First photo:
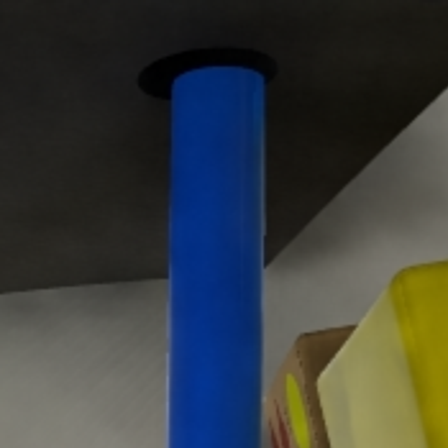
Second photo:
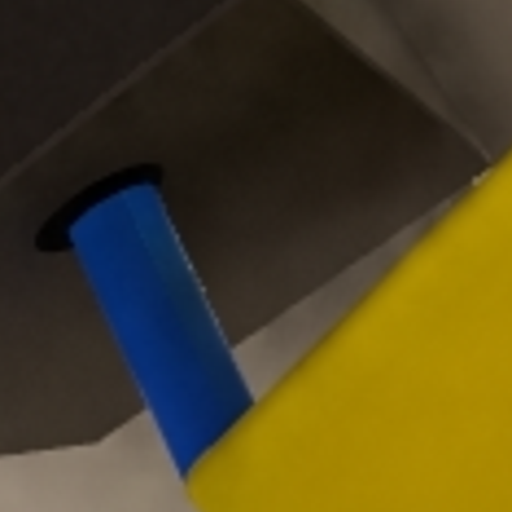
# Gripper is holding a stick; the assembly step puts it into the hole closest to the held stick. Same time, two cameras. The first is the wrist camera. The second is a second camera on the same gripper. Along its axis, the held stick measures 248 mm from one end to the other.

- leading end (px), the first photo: [218, 80]
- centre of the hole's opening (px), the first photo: [207, 75]
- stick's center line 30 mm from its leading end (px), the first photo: [219, 400]
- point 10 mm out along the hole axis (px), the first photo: [220, 174]
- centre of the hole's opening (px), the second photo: [99, 209]
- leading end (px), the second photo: [110, 208]
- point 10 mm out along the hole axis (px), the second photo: [159, 311]
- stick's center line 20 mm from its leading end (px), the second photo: [217, 429]
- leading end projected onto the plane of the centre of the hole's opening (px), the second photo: [107, 202]
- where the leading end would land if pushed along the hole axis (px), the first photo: [217, 74]

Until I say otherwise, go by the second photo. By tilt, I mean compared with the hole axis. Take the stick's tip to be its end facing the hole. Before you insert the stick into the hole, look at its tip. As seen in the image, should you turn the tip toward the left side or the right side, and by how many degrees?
The left side, 5 degrees

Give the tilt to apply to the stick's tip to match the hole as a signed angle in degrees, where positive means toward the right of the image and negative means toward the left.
-5°

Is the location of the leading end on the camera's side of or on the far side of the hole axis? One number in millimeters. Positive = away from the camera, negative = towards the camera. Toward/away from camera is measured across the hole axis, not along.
0

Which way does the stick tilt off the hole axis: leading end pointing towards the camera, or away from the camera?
towards

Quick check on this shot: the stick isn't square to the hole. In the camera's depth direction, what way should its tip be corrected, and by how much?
Away from the camera, 4°
